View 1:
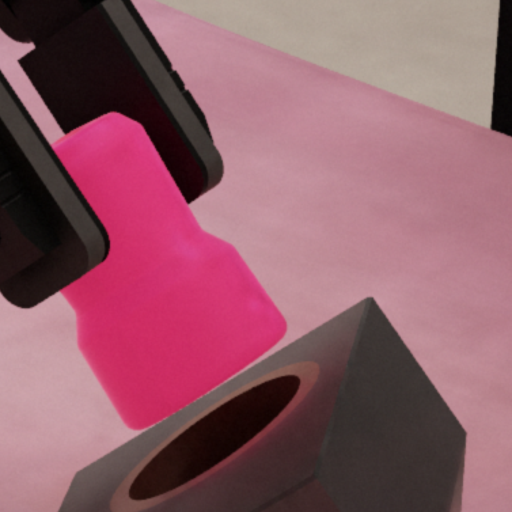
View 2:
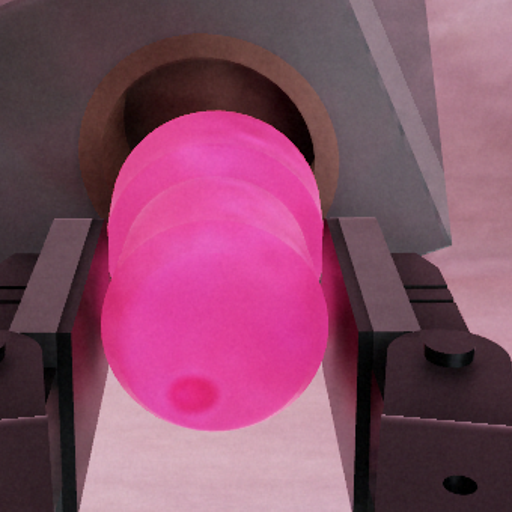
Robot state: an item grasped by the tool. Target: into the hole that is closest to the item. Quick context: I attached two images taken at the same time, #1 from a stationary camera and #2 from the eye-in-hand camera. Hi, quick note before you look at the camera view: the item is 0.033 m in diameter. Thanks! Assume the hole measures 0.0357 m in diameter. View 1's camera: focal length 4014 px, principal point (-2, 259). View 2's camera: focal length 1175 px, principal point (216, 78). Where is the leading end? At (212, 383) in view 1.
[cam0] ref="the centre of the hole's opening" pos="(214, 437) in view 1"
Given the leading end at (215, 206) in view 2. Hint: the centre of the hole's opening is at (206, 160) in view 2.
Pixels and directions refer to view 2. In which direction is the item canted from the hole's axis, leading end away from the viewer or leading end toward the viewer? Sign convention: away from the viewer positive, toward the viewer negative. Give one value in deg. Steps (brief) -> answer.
If it were straight, the item would be seen about 26° from end-on
It's seen about 20° from end-on
Its tail end leans 26 - 20 = 6° toward the viewer, so its leading end points away from the viewer
Final answer: +6

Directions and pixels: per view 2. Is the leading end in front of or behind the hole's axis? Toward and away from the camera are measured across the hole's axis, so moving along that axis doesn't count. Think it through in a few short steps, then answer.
View 2: leading end at (215, 206), hole at (206, 160)
View 1: leading end at (212, 383), hole at (214, 437)
Let g be the gap along the axis, d the offset away from view 2's camera, and s the offset to the right in view 2
s ≈ 3.9 mm
In view 2 it looks 6.3 mm out along the axis: 0.4 g + 0.91 d - 0.02 s = 6.3
In view 1 it looks 7.7 mm out along the axis: 0.97 g - 0.2 d + 0.11 s = 7.7
Solving: g = 8.2 mm, d = 3.4 mm
Final answer: Behind

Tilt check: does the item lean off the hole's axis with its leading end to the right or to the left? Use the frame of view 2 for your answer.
Left
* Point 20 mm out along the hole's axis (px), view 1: (148, 344)
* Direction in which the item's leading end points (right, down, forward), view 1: [0.55, 0.84, 0.01]
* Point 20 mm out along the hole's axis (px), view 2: (187, 210)
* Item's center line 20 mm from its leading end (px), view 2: (215, 254)
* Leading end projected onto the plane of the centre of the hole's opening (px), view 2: (222, 185)
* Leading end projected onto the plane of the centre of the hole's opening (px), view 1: (239, 421)

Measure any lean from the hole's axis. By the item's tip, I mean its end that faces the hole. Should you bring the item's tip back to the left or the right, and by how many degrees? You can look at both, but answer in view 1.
The right, 2°

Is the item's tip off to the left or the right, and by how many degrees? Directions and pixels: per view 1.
The left, 2°
